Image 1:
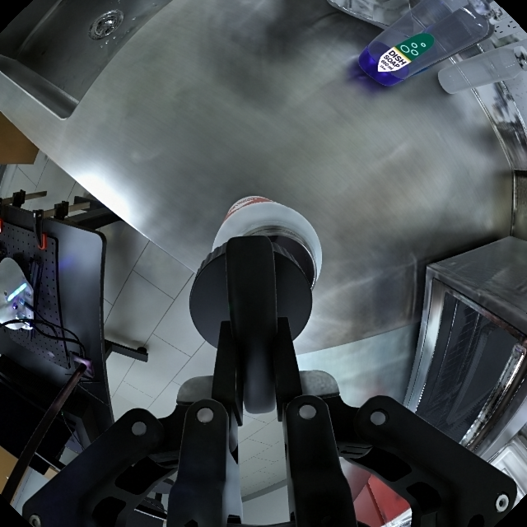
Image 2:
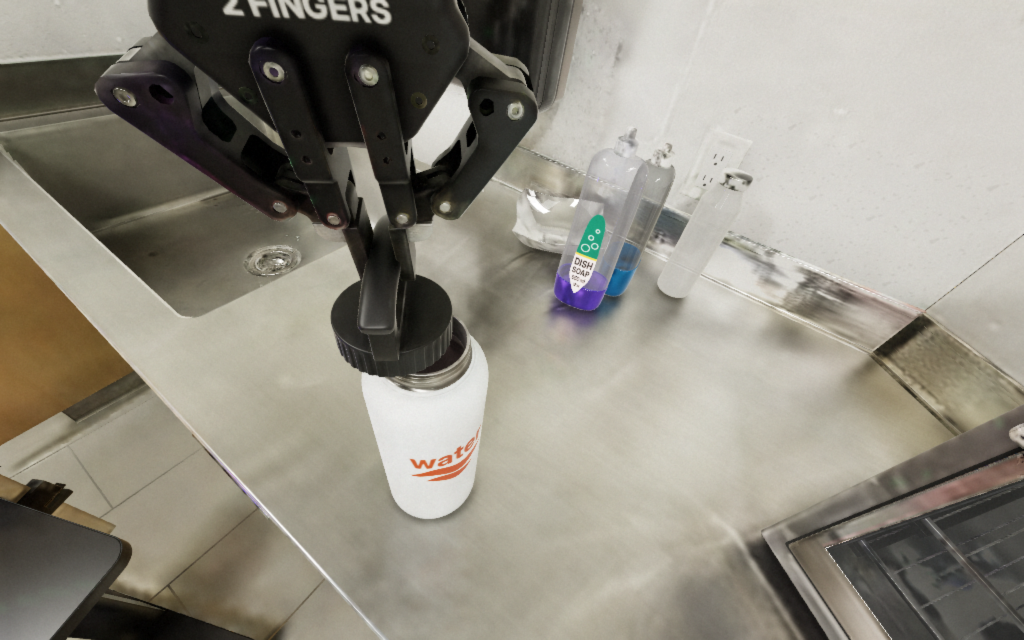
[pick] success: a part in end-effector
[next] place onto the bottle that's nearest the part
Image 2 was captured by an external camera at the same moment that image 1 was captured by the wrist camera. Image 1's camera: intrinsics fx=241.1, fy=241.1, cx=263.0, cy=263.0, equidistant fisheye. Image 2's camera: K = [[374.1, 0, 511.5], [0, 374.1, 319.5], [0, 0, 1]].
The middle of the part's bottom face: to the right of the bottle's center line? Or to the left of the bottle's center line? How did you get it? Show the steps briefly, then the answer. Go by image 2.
Leading end at (396, 332), bottle at (425, 338)
Gap along the axis ≈ 10.9 mm
Pushed straight on, it lands at (398, 343)
Its miss has a component of 27.0 px left
Scale that way ≈ 1.59 px/mm
Offset = 27.0 / 1.59 = 17.0 mm
Answer: Left
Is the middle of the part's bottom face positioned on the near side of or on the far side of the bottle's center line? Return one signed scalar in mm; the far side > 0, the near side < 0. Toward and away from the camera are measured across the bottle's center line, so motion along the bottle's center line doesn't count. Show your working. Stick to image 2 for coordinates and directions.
Image 2: leading end at (396, 332), bottle at (425, 338)
Image 1: leading end at (249, 291), bottle at (273, 277)
Let g be the gap along the axis, d the offset away from image 2's camera, and s the offset to the right in image 2
s ≈ -17.0 mm
In image 2 it looks 5.0 mm out along the axis: 0.65 g + 0.76 d + 0.04 s = 5.0
In image 1 it looks 3.4 mm out along the axis: 0.38 g - 0.91 d + 0.15 s = 3.4
Solving: g = 11.0 mm, d = -1.9 mm
Answer: -1.9
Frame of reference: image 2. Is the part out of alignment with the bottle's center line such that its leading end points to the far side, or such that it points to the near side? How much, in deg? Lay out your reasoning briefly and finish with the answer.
Leading end at (396, 332)
50 mm back along its center line: (387, 269)
If it were straight, that would be at (388, 269)
The difference has a component of 0.4 px to the near side
At about 1.2 px/mm, that's 0.4 / 1.2 = 0.3 mm
Its tail end leans asin(0.3 / 50) = 0° that way
Answer: 0°
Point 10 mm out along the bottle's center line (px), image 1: (276, 282)
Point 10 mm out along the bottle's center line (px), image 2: (424, 328)
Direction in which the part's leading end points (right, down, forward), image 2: [-0.12, 0.68, 0.72]
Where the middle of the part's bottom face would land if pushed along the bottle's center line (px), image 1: (249, 284)
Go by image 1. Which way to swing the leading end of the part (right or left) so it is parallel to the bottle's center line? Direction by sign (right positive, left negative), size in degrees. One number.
0
